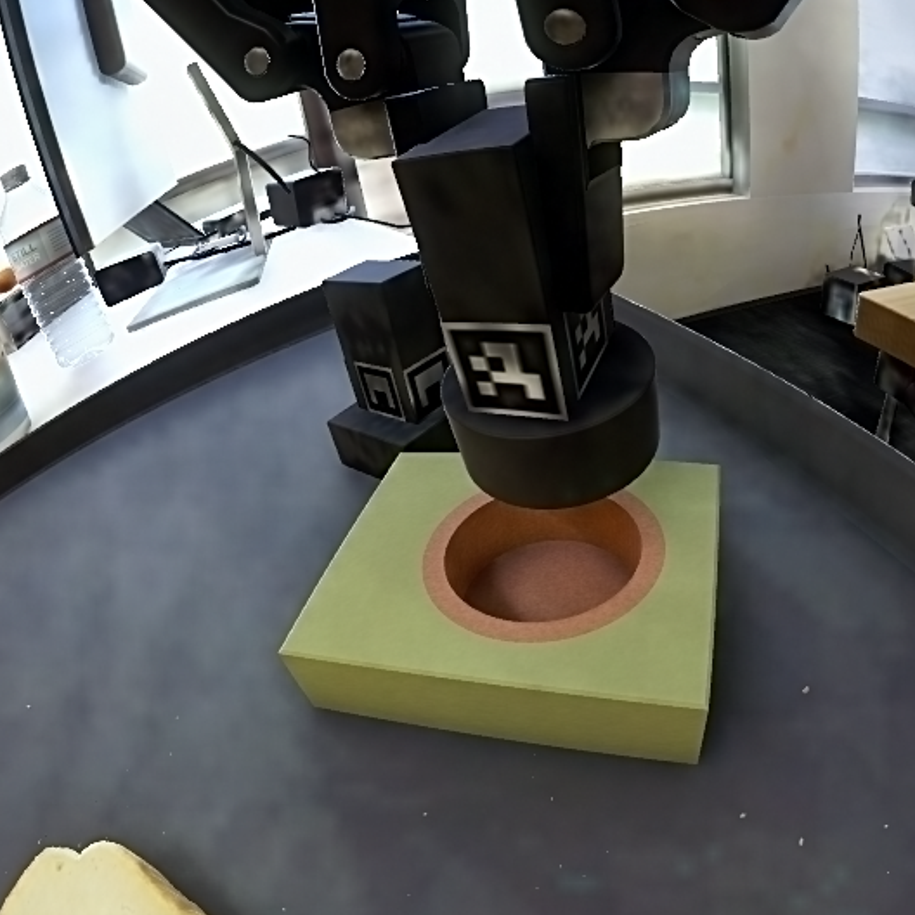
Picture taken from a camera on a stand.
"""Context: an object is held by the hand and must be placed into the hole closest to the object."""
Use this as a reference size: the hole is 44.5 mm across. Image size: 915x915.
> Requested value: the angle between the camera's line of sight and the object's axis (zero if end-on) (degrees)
50°

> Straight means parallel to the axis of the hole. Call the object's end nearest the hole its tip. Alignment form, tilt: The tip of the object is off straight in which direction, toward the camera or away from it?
The tip is off straight by 8° away from the camera.

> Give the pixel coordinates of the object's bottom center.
x=560, y=438

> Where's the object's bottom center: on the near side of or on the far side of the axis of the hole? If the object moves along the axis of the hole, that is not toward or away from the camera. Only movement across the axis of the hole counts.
Far side

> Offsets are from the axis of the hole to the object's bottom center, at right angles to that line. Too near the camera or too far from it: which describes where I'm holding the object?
Too far from it.

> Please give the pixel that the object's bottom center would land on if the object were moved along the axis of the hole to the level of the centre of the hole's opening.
x=569, y=514

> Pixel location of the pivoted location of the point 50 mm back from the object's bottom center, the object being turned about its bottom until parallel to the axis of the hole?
x=532, y=204

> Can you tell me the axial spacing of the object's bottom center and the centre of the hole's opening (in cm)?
2.13 cm

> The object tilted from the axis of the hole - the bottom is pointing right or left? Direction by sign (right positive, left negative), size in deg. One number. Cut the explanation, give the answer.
4
